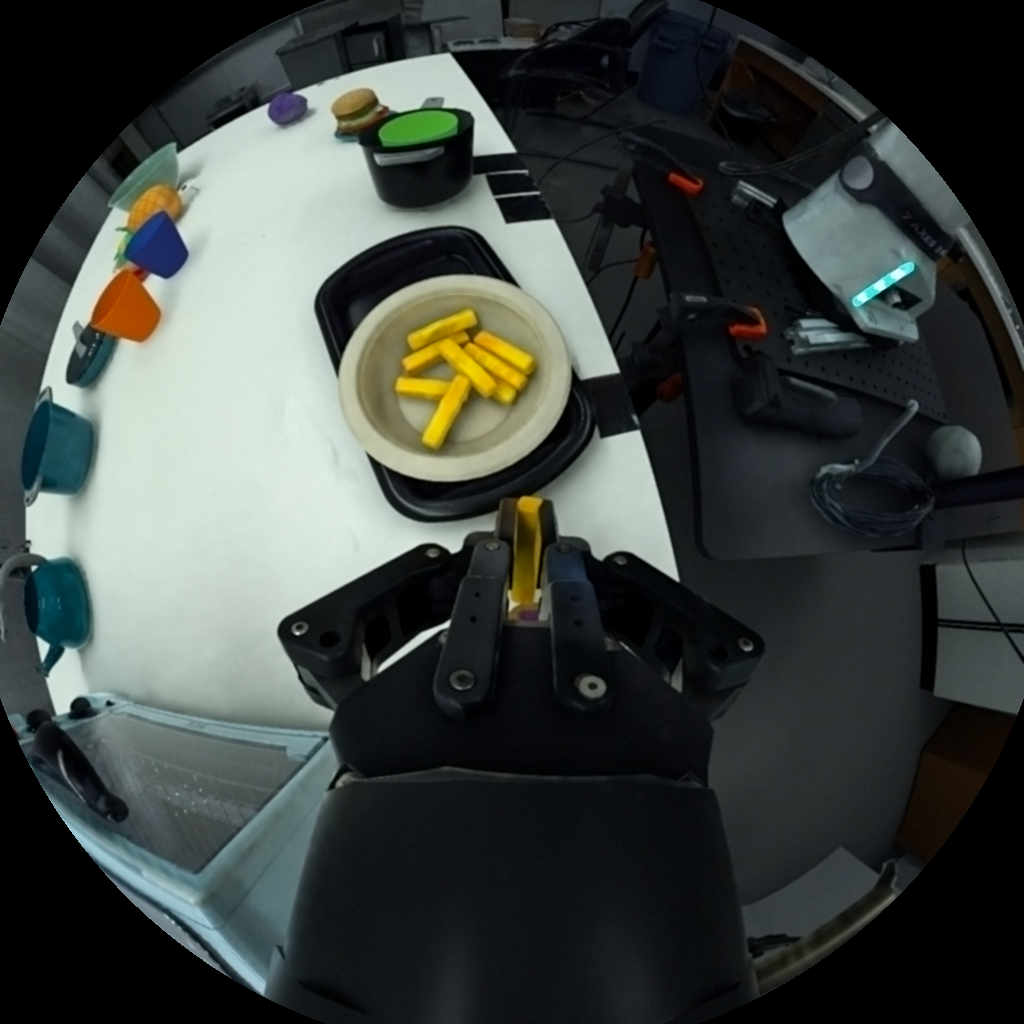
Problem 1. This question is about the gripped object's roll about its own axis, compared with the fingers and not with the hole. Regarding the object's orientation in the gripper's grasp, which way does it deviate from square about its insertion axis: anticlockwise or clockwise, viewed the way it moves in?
Clockwise
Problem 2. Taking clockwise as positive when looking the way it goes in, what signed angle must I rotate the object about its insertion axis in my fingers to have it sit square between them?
-13°
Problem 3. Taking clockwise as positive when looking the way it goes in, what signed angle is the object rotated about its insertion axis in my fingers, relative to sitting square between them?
13°
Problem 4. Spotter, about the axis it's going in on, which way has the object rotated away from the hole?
Clockwise
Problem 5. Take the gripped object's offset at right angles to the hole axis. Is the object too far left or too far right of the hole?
left
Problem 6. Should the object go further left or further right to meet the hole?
right
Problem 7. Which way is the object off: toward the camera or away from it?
Toward the camera, 4.8 mm.
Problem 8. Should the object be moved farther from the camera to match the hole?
Yes
